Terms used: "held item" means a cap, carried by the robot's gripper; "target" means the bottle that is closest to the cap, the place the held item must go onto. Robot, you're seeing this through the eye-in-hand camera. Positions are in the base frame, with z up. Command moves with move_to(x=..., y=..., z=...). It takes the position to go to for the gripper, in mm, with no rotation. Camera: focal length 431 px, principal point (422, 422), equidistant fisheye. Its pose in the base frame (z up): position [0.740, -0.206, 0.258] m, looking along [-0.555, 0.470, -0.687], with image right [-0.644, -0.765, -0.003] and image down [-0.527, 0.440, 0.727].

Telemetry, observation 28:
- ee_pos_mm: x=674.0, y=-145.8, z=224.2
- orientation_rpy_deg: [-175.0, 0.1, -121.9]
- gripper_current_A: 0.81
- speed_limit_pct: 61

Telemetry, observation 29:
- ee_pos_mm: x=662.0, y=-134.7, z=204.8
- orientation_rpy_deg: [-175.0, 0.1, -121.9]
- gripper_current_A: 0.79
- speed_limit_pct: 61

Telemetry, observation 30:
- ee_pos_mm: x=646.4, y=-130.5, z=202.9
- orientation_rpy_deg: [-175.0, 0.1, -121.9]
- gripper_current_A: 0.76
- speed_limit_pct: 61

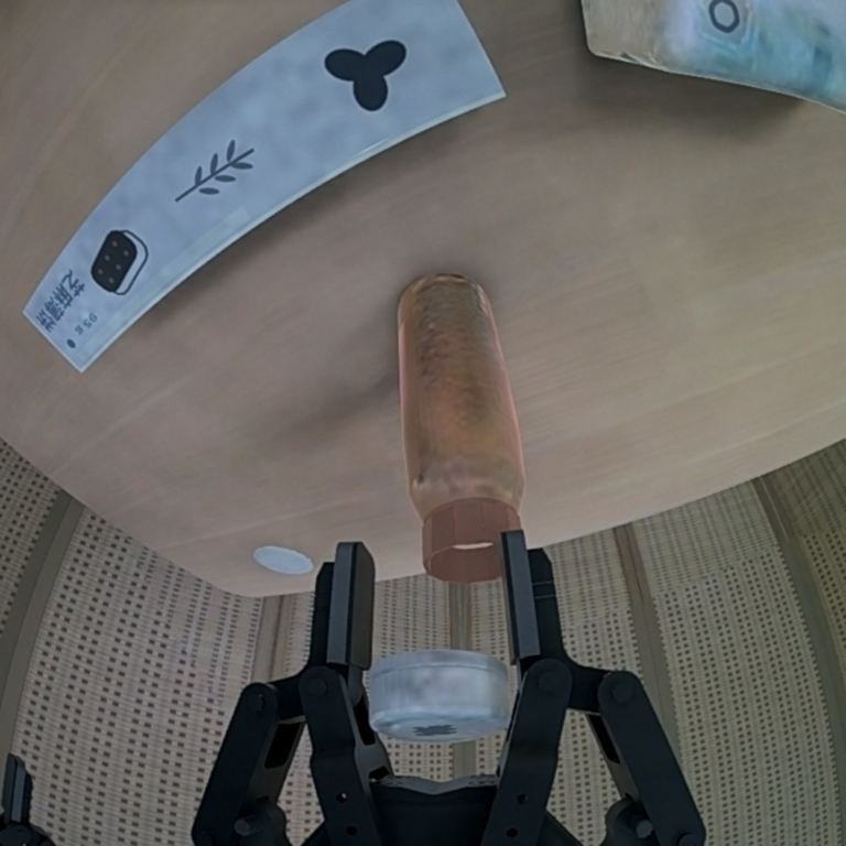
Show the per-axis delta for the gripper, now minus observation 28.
x=-27.6, y=15.3, z=-21.3
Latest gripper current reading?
0.76 A
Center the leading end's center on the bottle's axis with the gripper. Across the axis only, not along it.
move_to(x=637.0, y=-139.3, z=202.9)
